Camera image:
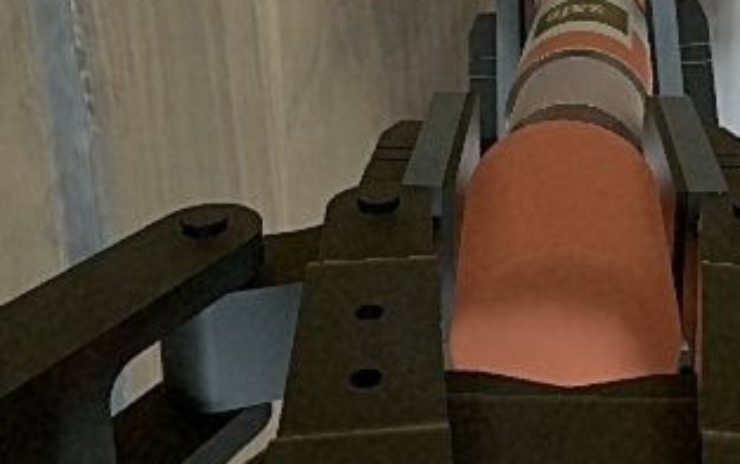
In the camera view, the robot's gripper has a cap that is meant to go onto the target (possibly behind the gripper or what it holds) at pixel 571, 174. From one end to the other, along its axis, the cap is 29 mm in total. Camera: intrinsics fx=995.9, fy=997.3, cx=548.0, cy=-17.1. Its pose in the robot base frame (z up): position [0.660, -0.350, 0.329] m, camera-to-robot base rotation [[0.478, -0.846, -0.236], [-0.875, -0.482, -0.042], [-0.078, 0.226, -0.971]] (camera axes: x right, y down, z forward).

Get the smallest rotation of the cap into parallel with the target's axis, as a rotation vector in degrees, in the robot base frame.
[-8, 5, 0]
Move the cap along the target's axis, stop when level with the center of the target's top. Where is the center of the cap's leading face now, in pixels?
[569, 156]
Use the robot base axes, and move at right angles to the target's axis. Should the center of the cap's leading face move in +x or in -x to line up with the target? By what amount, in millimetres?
-x, 3 mm
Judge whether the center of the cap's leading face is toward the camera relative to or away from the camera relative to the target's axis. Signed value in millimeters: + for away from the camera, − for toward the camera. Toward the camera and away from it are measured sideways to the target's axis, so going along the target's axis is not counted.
-3
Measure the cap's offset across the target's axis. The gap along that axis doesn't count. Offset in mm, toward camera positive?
3 mm
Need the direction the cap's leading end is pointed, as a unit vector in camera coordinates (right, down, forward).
[0.00, -0.37, 0.93]
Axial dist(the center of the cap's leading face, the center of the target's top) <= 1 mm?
no
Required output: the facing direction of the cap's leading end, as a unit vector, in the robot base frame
[0.09, 0.14, -0.99]
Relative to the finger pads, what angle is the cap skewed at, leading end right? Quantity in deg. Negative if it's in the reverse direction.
0
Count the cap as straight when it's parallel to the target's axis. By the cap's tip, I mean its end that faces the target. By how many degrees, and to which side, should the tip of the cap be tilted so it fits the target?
5° to the right
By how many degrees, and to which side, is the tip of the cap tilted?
5° to the left
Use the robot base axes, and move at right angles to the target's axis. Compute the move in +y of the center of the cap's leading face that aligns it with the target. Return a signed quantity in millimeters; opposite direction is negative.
-2
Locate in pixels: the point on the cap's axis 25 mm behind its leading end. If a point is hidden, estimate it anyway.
[565, 328]
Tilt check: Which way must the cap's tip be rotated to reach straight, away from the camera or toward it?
The tip must be rotated 8° away from the camera.
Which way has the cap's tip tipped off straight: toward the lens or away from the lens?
Toward the lens, by 8°.
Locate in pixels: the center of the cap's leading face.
[562, 204]
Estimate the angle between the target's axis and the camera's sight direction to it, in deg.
24°
